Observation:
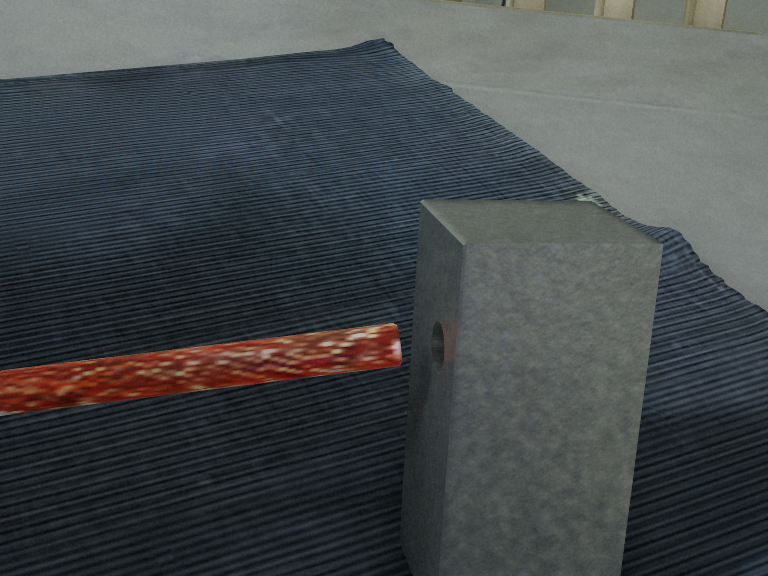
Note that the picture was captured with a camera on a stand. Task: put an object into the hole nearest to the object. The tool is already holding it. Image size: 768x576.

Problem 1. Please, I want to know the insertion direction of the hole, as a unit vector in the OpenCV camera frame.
[0.98, -0.01, 0.19]

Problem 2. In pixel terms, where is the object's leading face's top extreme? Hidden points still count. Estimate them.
(395, 322)

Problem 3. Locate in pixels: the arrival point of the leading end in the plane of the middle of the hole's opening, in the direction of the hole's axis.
(432, 343)

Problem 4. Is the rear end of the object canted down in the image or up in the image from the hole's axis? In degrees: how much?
6° down

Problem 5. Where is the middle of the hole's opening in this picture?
(437, 347)

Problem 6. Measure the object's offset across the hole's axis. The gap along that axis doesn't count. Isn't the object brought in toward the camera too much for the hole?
No

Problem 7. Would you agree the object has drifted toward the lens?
No

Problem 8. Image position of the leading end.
(398, 344)

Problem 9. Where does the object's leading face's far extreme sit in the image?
(396, 344)

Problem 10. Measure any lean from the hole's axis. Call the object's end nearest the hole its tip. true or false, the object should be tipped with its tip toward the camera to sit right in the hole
false

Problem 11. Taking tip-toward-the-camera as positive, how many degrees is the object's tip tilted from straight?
5 degrees

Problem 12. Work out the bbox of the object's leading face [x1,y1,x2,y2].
[394, 323, 401, 365]

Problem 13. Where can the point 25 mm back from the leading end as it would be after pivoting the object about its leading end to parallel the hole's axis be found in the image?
(272, 346)

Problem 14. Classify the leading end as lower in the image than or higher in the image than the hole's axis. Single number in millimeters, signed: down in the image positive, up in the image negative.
-0.7

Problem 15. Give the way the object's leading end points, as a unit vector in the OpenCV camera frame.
[0.99, -0.12, 0.10]

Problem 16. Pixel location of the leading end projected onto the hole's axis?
(402, 347)

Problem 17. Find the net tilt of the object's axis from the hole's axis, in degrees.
8
